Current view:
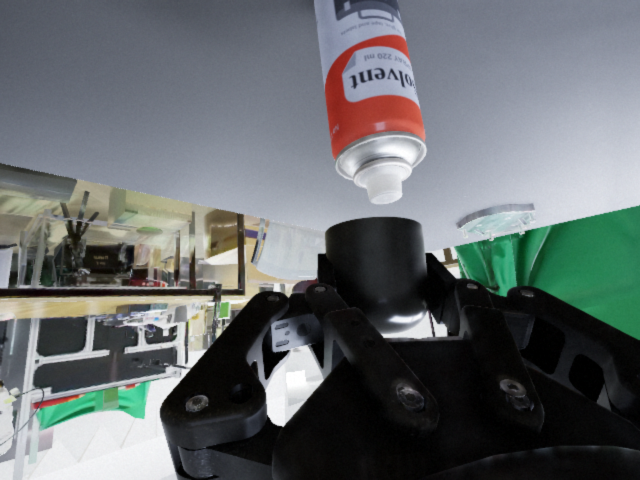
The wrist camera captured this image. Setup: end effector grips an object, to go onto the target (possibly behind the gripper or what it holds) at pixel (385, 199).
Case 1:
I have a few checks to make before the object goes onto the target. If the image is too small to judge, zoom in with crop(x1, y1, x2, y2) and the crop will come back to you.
crop(280, 110, 520, 350)
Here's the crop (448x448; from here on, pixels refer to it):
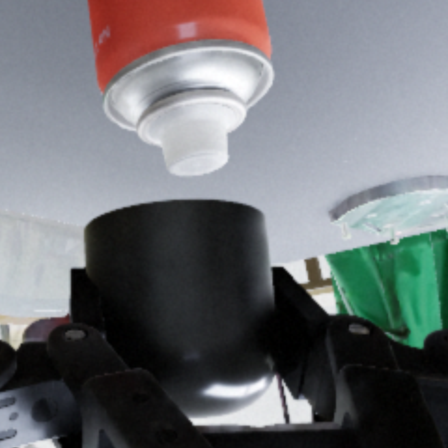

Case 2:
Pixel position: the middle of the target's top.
(197, 166)

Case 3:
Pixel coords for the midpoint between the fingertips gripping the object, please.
(171, 291)

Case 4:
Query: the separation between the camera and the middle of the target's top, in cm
17.3 cm

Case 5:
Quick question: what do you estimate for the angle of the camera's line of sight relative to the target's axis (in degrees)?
70 degrees

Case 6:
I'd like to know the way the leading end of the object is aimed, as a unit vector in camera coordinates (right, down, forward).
[-0.02, -0.97, 0.26]

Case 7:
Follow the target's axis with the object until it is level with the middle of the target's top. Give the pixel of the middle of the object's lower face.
(165, 175)

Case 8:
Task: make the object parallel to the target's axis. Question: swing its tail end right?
Yes

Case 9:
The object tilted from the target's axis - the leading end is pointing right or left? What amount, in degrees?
Right, 4 degrees

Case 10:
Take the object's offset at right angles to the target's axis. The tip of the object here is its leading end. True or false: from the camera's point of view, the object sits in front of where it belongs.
False

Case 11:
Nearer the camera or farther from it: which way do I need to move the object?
Nearer the camera.

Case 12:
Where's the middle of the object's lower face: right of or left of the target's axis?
Left

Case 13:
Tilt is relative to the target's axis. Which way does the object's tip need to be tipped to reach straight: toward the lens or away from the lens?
Toward the lens, by 2°.

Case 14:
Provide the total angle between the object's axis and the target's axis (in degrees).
4 degrees
